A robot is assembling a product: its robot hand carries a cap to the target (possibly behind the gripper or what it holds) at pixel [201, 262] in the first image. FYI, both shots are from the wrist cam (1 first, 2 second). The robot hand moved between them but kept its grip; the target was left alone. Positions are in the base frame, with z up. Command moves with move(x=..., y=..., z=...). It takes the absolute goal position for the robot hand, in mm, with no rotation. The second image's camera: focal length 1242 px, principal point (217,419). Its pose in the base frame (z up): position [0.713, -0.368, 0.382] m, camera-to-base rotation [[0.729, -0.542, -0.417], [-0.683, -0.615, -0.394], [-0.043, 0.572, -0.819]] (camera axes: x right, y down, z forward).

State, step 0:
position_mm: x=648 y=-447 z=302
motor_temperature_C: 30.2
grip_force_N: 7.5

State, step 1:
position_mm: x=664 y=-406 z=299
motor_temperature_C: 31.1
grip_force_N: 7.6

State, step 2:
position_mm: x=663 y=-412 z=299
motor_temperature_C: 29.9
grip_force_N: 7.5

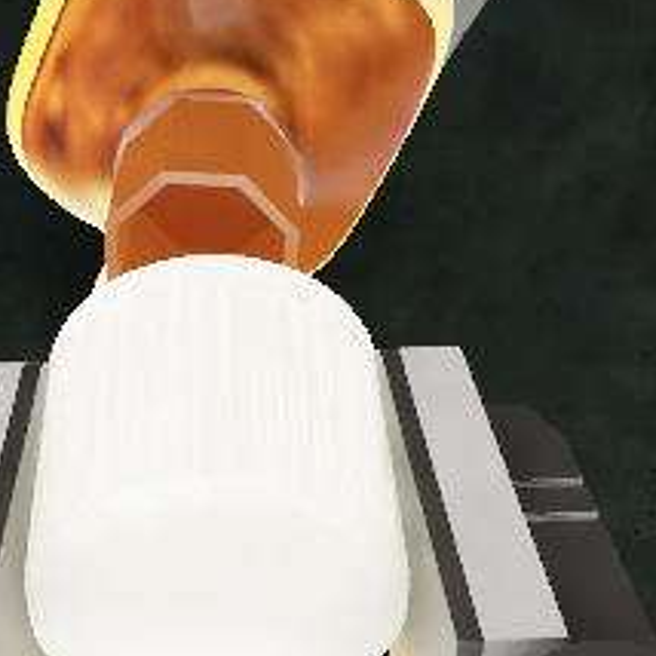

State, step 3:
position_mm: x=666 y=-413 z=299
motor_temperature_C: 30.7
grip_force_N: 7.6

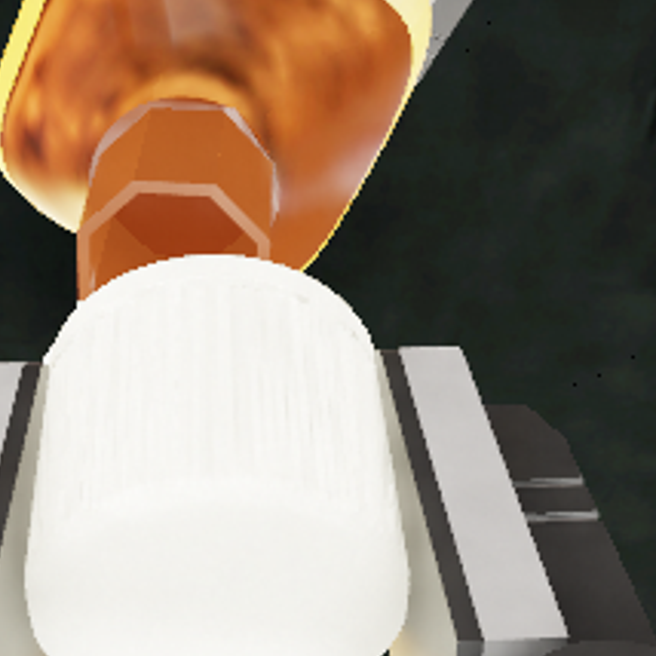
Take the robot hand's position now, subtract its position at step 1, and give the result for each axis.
x=2 y=-7 z=0
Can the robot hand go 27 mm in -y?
move(x=666, y=-440, z=299)
